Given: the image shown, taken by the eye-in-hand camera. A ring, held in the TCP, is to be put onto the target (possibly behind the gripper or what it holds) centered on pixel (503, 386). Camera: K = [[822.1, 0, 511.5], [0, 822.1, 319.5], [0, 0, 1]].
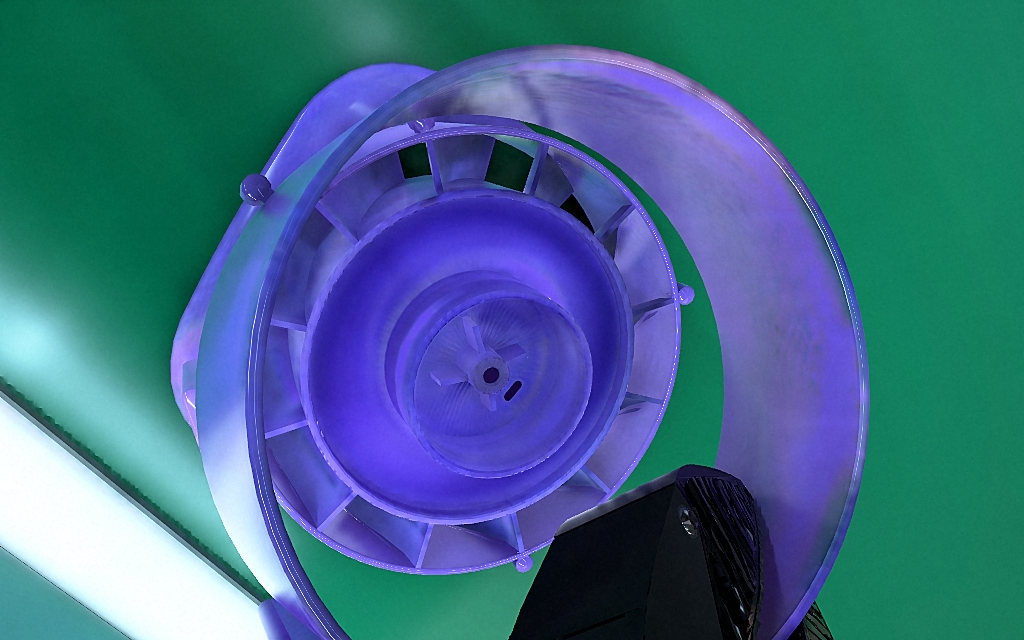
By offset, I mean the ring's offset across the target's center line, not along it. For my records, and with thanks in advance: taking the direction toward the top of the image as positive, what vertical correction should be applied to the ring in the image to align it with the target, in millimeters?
-8.2 mm
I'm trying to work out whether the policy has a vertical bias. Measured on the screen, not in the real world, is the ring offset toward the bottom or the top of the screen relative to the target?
Top
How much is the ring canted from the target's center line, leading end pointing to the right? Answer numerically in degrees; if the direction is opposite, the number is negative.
-4
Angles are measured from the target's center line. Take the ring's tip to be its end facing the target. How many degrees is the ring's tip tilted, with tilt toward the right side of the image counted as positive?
-4°
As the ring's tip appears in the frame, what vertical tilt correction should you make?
Tip tilted up
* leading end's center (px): (499, 385)
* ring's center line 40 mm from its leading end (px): (585, 388)
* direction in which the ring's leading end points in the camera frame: [-0.40, 0.06, 0.91]
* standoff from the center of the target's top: 19.9 mm
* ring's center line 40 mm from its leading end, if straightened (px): (575, 458)
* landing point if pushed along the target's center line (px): (471, 359)
